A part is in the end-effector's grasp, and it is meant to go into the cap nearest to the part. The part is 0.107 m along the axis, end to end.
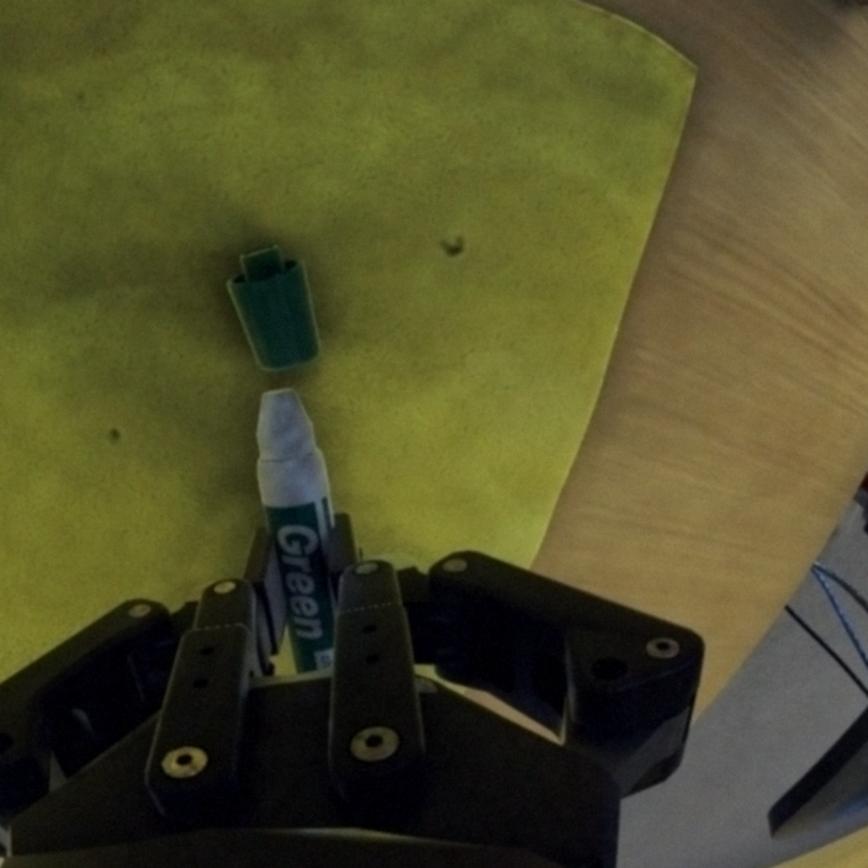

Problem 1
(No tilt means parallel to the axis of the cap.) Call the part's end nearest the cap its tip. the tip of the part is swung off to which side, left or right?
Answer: right

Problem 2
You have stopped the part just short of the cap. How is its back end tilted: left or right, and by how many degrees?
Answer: Left, 7°

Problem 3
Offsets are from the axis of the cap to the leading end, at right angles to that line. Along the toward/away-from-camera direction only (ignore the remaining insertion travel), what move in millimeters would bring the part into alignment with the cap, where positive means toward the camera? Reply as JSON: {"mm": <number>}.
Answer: {"mm": -1.6}

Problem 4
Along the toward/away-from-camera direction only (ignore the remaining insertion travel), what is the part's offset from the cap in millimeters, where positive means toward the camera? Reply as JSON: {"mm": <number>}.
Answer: {"mm": 1.6}

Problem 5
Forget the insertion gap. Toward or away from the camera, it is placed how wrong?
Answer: Too much toward the camera

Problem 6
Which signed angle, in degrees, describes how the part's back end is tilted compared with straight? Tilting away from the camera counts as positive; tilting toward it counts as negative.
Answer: -16°

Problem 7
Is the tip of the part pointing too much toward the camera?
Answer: No

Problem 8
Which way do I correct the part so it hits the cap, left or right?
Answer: right
